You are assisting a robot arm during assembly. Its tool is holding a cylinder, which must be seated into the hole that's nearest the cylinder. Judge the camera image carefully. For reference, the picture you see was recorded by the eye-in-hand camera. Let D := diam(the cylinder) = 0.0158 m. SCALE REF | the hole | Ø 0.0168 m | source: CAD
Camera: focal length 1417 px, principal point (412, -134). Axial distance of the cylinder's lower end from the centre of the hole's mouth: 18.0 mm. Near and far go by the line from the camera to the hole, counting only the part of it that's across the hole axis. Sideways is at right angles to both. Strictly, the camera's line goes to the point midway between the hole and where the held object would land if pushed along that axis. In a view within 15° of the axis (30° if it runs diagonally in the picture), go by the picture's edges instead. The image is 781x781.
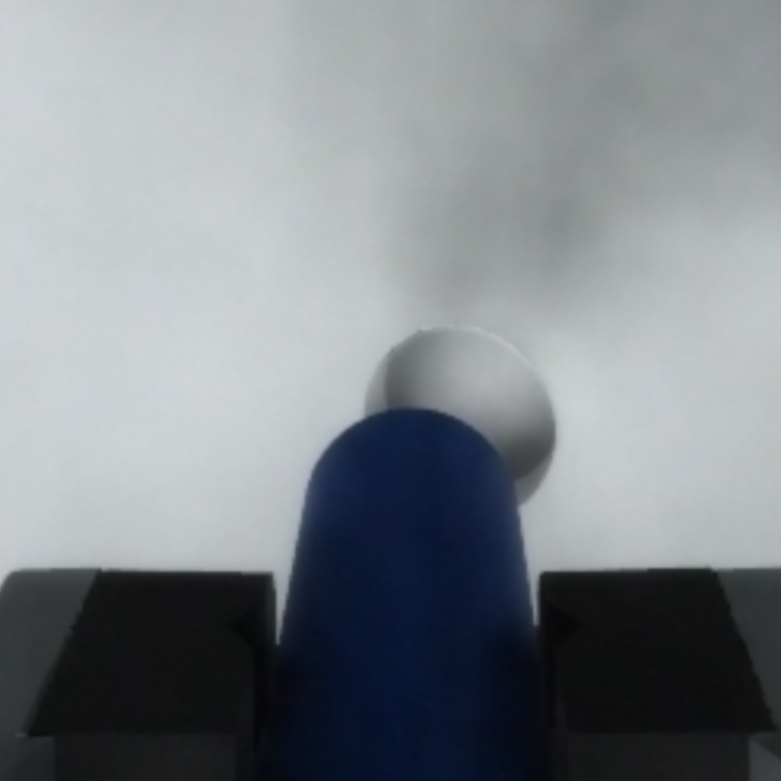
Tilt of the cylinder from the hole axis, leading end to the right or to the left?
Left
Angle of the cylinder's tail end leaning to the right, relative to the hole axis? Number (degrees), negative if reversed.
12
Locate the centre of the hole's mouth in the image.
(457, 424)
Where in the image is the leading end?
(410, 511)
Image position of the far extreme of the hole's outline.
(412, 506)
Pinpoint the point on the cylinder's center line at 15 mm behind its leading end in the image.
(408, 622)
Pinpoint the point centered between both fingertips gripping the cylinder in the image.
(407, 676)
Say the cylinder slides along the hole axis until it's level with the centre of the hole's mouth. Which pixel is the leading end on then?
(458, 424)
